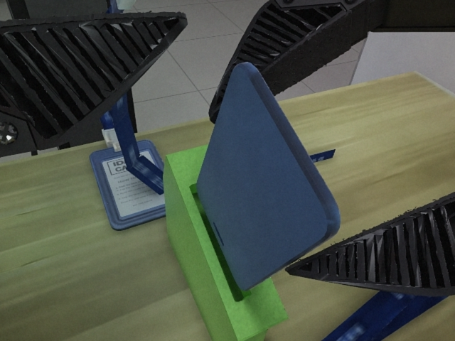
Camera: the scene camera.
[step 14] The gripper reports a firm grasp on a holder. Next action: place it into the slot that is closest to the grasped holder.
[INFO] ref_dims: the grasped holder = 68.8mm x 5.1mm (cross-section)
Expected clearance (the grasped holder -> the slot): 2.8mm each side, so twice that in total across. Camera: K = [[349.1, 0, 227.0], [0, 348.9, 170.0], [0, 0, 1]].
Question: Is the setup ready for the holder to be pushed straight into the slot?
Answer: Yes. It's lined up and straight, so slide it straight in.

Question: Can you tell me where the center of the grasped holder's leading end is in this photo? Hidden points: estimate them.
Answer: (219, 236)

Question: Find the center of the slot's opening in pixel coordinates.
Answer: (218, 237)

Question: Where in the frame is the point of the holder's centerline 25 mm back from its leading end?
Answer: (229, 222)

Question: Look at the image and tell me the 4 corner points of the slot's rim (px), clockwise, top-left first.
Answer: (188, 185), (204, 180), (252, 295), (235, 303)

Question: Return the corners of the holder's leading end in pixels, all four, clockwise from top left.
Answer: (196, 193), (203, 191), (245, 283), (237, 287)

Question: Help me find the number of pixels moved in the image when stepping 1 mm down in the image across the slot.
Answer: 1.7

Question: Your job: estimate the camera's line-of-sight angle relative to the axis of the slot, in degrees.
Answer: 20

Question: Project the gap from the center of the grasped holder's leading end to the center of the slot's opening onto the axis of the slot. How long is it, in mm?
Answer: 1.9 mm

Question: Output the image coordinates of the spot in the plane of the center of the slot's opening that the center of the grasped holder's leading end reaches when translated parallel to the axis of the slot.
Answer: (219, 237)

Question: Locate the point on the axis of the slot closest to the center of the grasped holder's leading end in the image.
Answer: (219, 236)

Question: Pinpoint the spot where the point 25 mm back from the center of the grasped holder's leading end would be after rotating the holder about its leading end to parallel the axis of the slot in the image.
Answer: (229, 223)
